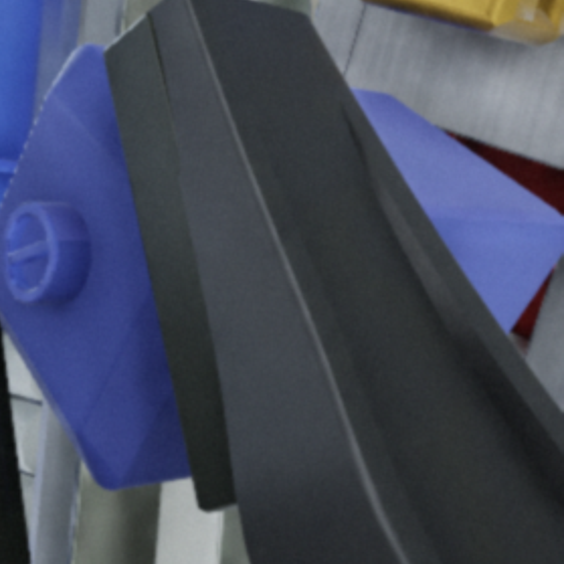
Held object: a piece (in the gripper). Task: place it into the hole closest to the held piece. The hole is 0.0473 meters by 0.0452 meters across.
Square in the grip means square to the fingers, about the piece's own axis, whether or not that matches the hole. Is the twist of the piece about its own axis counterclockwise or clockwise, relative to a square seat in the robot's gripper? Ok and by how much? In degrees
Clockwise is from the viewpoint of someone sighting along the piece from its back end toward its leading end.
counterclockwise, 32°
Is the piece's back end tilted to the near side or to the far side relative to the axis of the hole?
far side
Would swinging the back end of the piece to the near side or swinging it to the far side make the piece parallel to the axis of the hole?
near side
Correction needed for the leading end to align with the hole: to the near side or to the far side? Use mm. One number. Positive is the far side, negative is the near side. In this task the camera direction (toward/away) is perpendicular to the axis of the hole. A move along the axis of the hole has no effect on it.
2.8
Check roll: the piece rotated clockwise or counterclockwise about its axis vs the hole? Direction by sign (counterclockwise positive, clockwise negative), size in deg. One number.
-14
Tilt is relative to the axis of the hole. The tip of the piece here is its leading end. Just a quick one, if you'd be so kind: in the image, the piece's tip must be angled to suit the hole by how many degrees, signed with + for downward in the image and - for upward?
-7°
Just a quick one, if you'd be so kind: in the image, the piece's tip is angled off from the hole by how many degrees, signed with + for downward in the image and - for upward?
+7°
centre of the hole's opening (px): (412, 255)
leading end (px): (402, 256)
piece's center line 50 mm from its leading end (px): (189, 254)
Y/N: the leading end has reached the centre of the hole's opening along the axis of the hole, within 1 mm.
no
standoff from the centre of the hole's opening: 10.2 mm
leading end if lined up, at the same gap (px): (387, 259)
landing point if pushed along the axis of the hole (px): (427, 252)
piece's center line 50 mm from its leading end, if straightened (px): (244, 287)
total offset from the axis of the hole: 2.8 mm
